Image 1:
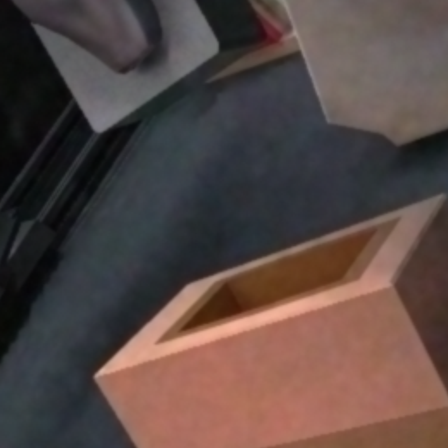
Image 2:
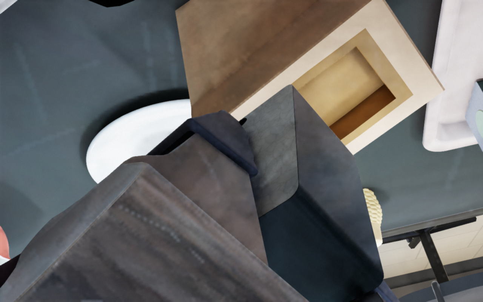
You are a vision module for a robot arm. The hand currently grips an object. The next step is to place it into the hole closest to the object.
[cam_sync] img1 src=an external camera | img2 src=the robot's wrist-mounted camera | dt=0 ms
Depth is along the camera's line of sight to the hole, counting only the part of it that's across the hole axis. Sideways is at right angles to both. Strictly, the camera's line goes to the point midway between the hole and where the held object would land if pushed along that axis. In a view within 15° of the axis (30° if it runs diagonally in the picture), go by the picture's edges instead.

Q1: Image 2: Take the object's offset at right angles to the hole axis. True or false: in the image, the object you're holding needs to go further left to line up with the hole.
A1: False

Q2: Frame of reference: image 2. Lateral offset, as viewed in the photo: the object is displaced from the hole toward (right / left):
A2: Left

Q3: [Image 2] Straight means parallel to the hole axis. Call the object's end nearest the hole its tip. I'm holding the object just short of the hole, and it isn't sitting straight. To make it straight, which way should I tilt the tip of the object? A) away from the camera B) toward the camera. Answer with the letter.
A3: B

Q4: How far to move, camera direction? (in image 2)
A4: 18 mm away from the camera.

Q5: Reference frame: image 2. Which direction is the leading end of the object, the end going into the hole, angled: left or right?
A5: right

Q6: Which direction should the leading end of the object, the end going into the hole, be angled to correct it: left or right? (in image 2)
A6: left

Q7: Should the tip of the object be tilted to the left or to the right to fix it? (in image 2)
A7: The tip should be tilted to the left.
